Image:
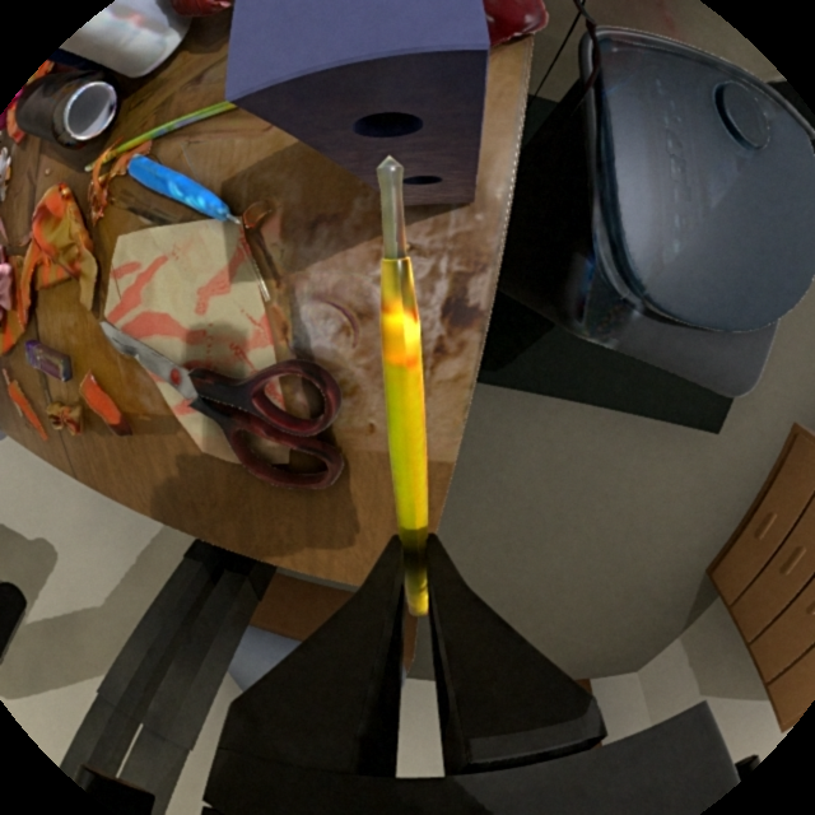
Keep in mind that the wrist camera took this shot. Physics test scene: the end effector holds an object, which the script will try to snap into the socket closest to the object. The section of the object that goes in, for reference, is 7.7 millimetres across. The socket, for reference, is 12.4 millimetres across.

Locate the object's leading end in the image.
(389, 155)

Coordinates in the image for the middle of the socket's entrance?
(387, 126)

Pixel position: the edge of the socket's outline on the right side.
(423, 124)

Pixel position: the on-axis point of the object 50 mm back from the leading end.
(405, 409)

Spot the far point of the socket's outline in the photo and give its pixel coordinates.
(388, 137)

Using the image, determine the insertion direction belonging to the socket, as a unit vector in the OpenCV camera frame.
[-0.05, -0.91, -0.41]

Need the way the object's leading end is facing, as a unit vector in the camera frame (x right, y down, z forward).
[-0.05, -0.84, -0.55]

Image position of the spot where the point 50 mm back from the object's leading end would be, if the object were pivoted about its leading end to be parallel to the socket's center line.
(406, 429)

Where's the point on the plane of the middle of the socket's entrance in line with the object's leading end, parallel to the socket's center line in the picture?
(387, 120)

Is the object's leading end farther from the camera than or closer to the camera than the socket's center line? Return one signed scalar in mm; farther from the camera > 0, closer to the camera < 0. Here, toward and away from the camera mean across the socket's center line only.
-2.8

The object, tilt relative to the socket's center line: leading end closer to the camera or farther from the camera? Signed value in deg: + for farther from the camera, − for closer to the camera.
-9

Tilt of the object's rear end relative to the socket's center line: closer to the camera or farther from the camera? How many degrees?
farther, 9°

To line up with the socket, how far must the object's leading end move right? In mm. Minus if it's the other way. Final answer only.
0.1

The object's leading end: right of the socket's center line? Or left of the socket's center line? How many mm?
left, 0.1 mm

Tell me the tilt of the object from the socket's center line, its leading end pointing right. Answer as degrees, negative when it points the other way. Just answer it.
0
